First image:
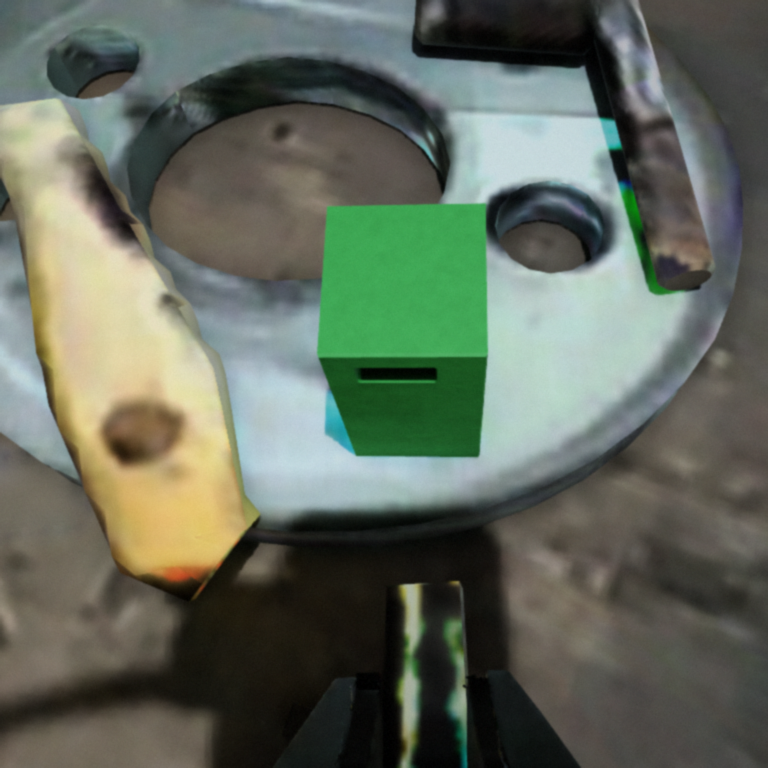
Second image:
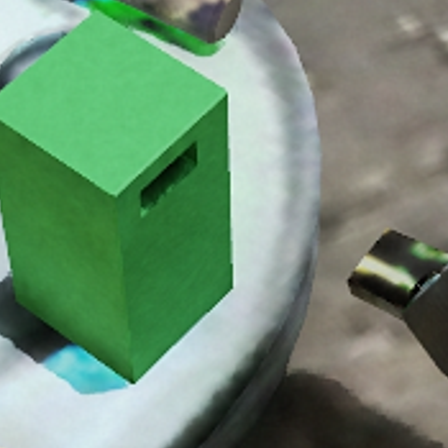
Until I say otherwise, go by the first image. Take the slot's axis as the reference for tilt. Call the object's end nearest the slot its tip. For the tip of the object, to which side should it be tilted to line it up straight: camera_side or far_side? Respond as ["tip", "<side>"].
["tip", "camera_side"]

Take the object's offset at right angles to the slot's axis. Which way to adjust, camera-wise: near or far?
Far.

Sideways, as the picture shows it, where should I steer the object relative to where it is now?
Further left

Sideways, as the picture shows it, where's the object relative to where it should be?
Too far right

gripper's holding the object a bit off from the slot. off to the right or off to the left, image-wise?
to the right
